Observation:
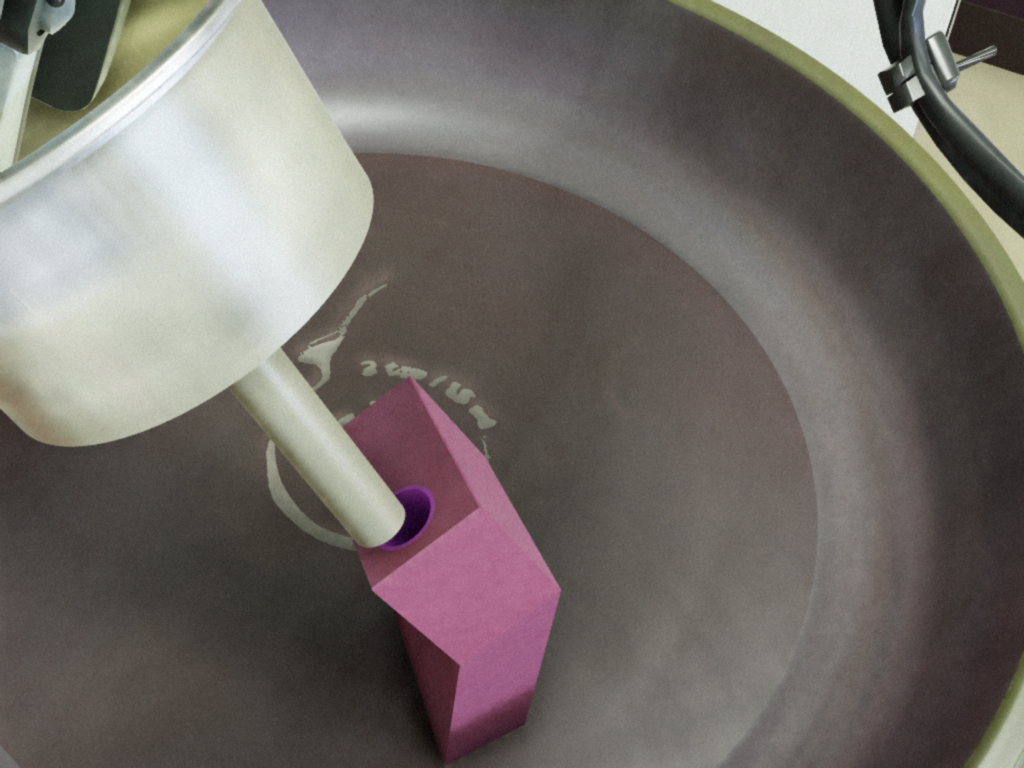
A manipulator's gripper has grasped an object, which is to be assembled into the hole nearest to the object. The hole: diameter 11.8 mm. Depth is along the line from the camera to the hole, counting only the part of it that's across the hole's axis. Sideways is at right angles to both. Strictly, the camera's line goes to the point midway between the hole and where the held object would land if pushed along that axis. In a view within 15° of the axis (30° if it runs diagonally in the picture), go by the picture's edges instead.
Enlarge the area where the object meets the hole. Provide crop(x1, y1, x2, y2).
crop(230, 350, 540, 660)
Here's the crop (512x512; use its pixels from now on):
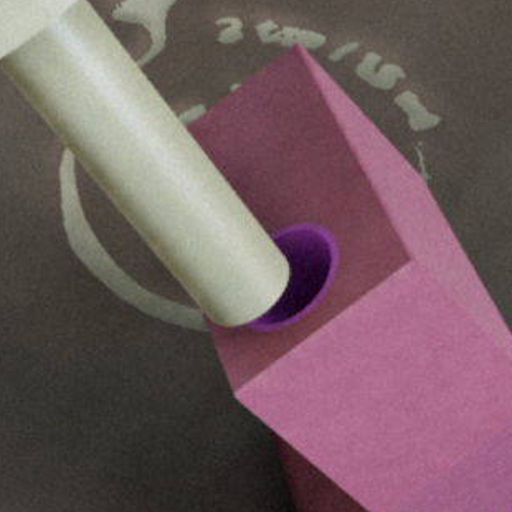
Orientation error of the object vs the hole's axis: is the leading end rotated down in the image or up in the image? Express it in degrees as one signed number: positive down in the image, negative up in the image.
7
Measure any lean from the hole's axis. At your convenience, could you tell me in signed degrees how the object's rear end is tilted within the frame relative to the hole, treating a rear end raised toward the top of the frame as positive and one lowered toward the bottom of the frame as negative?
+7°
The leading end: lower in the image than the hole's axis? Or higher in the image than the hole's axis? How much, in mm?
Lower, 4 mm
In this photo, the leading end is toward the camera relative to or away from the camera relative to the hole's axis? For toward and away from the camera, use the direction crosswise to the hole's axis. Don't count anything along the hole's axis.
Toward
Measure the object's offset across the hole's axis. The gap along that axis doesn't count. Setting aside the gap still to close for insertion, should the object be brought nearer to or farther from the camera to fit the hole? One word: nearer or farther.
farther
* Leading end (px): (247, 287)
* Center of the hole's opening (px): (284, 276)
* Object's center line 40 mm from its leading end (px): (36, 24)
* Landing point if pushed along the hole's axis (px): (273, 311)
